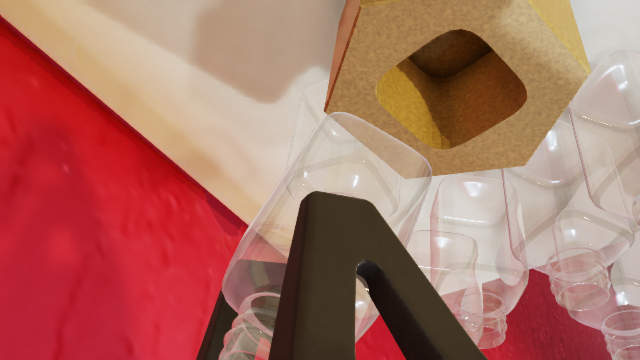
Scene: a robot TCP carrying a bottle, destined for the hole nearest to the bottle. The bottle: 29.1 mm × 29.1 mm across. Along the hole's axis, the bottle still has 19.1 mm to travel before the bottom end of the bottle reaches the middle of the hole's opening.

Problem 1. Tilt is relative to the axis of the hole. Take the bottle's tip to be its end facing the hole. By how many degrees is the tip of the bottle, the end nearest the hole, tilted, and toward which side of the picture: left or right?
14° to the right
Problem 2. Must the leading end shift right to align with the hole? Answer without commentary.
yes
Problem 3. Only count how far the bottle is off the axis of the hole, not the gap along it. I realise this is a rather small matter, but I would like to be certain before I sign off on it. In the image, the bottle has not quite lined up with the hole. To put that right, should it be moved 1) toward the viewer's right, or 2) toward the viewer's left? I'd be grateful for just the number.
1
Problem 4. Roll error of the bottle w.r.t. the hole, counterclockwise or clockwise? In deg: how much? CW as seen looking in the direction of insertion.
counterclockwise, 23°
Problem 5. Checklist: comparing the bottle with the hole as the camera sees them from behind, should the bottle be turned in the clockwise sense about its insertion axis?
Yes
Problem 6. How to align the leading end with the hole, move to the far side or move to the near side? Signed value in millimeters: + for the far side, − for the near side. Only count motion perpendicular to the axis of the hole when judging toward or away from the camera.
-8
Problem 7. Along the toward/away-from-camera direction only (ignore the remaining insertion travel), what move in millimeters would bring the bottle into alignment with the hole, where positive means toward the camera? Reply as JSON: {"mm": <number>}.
{"mm": 8}
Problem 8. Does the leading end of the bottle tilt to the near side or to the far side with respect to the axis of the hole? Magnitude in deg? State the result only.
far side, 7°
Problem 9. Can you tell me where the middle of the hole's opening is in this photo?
(450, 94)
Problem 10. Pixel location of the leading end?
(363, 169)
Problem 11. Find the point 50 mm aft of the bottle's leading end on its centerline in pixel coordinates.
(277, 334)
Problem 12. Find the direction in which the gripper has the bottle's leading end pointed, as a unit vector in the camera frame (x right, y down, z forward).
[0.36, -0.60, 0.72]
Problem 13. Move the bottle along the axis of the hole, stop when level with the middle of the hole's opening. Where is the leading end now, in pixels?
(368, 117)
